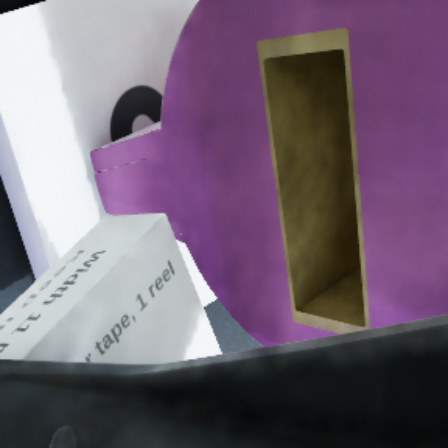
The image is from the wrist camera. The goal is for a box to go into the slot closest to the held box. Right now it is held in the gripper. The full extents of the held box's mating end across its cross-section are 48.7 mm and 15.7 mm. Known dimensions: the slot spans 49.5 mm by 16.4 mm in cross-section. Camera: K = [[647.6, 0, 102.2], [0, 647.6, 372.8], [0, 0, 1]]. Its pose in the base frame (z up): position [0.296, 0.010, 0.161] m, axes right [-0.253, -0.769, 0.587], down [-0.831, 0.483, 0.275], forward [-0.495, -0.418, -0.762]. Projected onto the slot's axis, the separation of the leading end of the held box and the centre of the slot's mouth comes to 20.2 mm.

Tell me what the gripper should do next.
Swing the box's tail end 15° toward the top of the picture and 7° further from the camera, pivoting on its leading end. Move the box 5 mm toward the top of the picture and 27 mm nearer to the camera. Then slide it straight in.
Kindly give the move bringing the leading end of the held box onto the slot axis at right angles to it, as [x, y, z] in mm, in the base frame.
[18.5, 0.0, 20.9]
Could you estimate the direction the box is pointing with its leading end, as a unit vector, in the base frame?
[0.16, -0.96, -0.22]
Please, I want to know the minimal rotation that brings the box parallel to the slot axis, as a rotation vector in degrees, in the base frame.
[-13, 0, -9]
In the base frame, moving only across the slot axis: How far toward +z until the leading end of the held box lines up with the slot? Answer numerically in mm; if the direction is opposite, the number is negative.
+21
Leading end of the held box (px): (178, 315)
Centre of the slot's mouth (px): (316, 199)
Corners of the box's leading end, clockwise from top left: (105, 214), (168, 209), (243, 405), (186, 395)
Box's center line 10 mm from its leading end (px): (152, 346)
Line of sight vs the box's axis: 52°
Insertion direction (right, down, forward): [0.77, -0.48, 0.42]
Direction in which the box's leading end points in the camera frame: [0.57, -0.66, 0.49]
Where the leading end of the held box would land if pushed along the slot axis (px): (244, 274)
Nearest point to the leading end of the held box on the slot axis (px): (241, 244)
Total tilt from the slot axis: 16°
